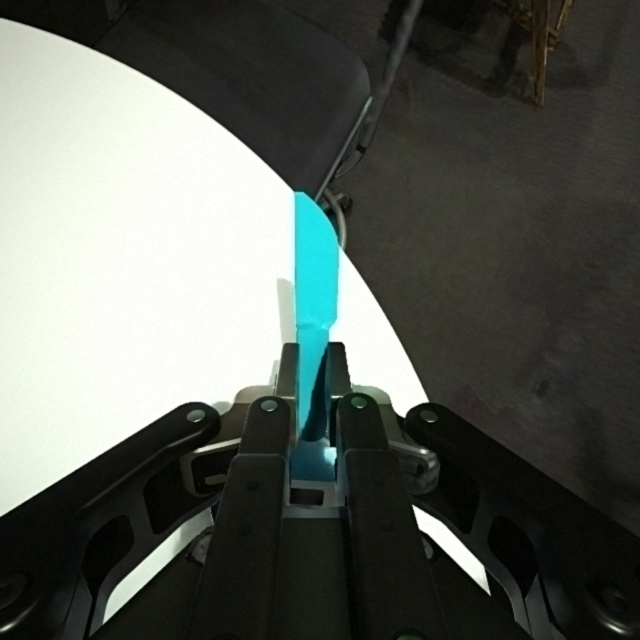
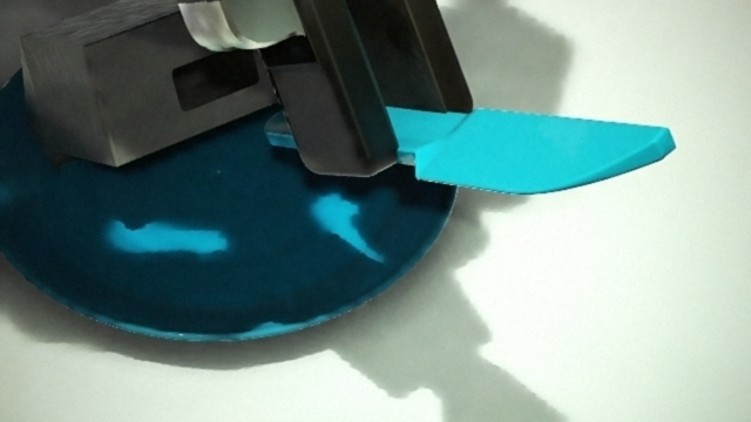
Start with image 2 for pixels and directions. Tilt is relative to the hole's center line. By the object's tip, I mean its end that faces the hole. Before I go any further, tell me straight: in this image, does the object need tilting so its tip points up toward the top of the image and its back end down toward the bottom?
Yes
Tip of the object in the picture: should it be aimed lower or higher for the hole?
higher
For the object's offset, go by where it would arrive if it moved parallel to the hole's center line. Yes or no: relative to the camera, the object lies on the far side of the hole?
No
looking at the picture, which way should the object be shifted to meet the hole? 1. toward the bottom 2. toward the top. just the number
2
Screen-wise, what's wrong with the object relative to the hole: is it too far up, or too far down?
It's too far down on the screen.
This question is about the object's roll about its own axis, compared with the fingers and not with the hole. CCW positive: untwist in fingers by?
-6.3°
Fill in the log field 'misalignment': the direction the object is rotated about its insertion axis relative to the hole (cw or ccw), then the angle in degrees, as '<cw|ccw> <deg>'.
ccw 11.4
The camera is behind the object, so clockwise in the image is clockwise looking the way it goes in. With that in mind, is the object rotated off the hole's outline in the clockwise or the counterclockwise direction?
It's rotated off in the counterclockwise direction.
